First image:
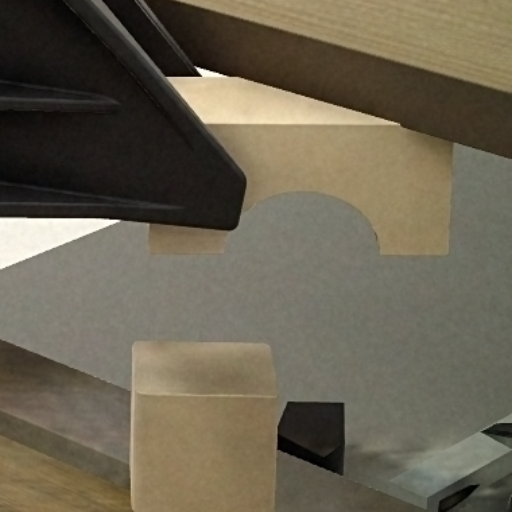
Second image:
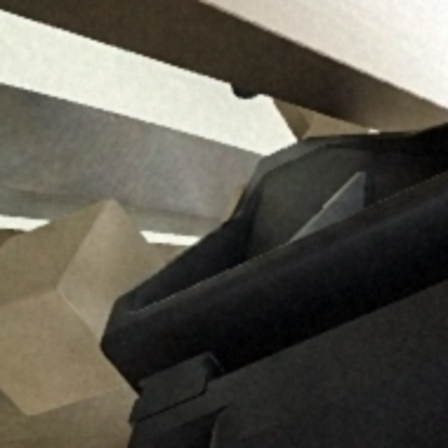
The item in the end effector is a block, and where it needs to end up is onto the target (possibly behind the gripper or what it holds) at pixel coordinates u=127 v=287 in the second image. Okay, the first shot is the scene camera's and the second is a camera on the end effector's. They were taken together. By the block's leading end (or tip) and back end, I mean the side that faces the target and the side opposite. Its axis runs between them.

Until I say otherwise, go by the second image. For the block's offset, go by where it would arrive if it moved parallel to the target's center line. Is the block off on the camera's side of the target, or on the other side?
the other side
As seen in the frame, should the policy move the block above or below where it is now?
Below
